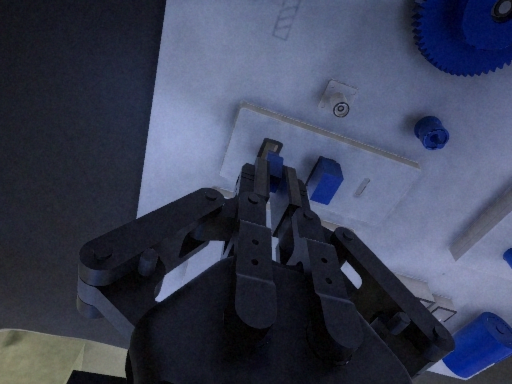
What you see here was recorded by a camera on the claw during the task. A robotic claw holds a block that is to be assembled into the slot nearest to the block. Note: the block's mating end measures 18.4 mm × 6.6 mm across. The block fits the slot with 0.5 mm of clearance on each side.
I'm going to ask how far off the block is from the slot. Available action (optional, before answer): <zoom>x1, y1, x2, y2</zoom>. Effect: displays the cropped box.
<zoom>210, 120, 310, 220</zoom>
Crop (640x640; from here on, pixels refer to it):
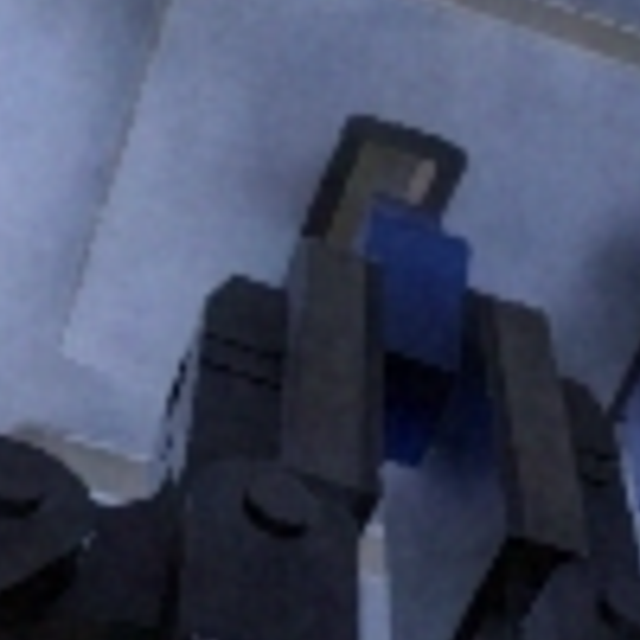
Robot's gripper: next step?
Swing the block's back end 5° left and 10° away from the camera, pivoting on its leading end. Shift the block 1.0 mm left and 2.8 mm toward the camera. Then slide it straight in.
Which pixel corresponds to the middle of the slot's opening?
(367, 235)
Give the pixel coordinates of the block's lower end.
(373, 286)
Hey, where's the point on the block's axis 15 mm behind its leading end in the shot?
(382, 352)
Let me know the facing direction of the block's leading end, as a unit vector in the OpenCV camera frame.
[-0.02, -0.46, 0.89]
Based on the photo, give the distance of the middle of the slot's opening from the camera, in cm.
19.9 cm
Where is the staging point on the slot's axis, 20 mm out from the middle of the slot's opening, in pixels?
(356, 350)
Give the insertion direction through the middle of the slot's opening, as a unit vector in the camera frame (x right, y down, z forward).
[0.08, -0.60, 0.80]
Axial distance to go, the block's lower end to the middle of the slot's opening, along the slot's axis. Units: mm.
4.6 mm
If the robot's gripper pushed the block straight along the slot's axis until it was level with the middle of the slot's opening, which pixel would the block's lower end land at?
(376, 261)
